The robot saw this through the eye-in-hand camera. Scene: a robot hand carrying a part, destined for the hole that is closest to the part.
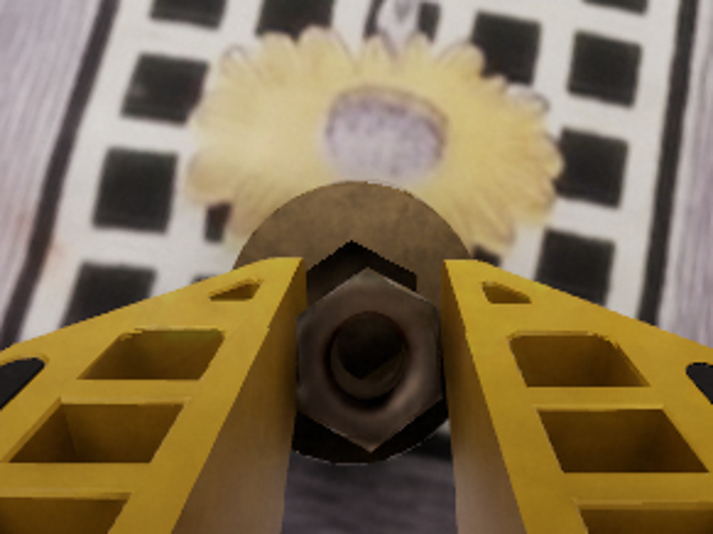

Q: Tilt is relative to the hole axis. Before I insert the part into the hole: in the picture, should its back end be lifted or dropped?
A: Dropped

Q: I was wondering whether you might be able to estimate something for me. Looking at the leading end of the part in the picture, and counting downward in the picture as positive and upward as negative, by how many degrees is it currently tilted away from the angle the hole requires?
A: +7°

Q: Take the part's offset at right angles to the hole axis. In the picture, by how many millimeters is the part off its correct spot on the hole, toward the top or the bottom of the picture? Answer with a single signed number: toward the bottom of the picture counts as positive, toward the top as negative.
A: +3 mm

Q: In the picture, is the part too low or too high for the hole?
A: It's too low in the picture.

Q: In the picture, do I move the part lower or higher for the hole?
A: Move it higher in the picture.

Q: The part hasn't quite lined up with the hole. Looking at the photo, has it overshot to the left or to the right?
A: It has overshot to the right.

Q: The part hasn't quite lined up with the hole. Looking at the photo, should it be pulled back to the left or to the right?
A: It should be pulled back to the left.

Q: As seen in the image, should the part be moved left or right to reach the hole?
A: Left
